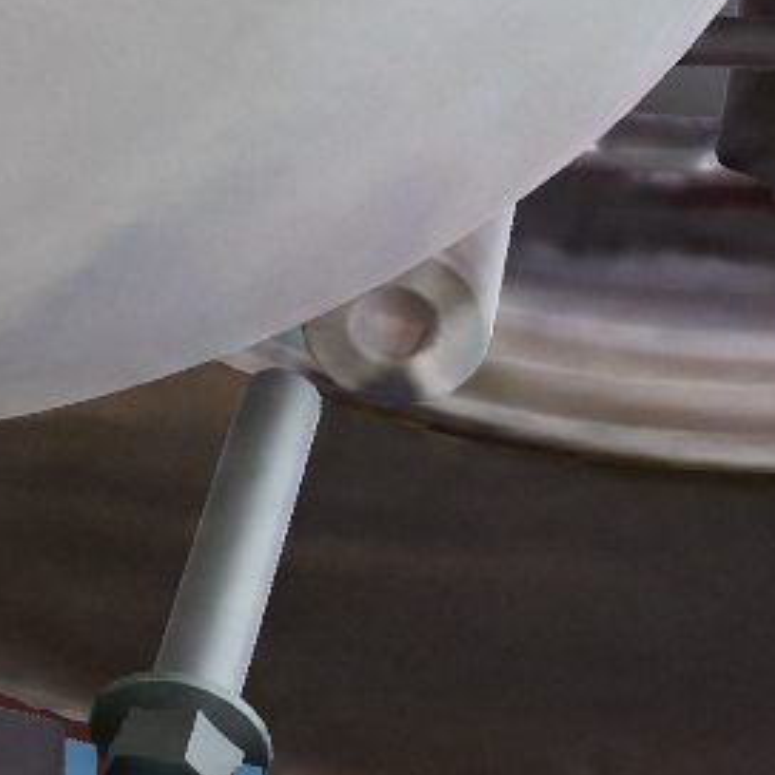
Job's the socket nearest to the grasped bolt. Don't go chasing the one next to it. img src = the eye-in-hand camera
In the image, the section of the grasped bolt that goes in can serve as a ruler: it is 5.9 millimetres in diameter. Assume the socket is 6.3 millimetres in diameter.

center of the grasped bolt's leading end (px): (282, 393)
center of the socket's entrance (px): (394, 326)
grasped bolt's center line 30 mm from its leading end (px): (194, 689)
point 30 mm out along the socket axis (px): (350, 535)
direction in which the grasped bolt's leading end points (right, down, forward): [0.26, -0.64, 0.72]
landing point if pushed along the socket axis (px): (312, 284)
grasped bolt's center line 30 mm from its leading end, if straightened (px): (220, 628)
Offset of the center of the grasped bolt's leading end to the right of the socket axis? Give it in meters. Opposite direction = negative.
-0.007
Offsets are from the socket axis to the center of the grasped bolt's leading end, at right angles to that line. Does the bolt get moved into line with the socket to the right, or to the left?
right
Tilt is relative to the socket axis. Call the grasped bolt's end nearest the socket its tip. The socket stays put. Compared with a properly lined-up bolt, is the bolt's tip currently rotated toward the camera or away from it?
The tip is rotated 11° toward the camera.
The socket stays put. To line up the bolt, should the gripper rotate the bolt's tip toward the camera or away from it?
Rotate the tip 11° away from the camera.
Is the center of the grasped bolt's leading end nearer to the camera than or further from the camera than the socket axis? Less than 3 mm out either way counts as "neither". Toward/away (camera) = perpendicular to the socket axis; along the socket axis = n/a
neither
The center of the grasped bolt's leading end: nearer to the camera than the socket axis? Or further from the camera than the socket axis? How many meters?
nearer, 0.002 m
